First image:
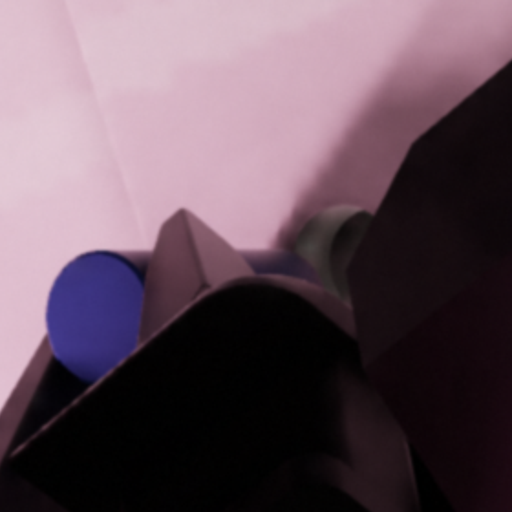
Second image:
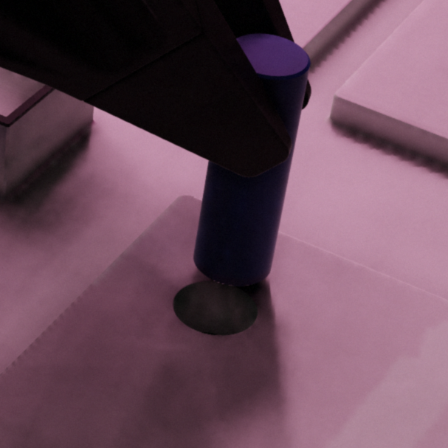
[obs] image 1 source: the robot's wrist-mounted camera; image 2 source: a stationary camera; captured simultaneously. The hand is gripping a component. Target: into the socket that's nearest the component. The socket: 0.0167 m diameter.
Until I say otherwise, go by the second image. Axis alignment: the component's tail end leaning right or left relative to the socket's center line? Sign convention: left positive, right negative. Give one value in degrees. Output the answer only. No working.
-1
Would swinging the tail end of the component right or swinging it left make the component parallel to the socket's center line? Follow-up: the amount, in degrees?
1 degree left
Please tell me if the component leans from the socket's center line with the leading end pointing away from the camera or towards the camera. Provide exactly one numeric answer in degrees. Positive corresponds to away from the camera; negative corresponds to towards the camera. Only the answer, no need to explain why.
-1
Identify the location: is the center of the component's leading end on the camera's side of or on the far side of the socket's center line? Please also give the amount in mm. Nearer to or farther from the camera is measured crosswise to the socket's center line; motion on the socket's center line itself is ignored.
11 mm to the far side
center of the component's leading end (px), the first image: (279, 304)
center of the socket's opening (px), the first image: (344, 263)
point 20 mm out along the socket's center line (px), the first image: (286, 265)
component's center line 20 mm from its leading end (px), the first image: (213, 308)
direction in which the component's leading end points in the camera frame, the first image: [0.49, 0.18, 0.85]
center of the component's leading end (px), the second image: (232, 263)
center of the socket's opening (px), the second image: (215, 307)
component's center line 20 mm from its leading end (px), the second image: (246, 182)
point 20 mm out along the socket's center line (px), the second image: (227, 227)
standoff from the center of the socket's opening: 4 mm
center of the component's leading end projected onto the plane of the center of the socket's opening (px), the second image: (230, 276)
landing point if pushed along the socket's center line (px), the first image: (289, 303)
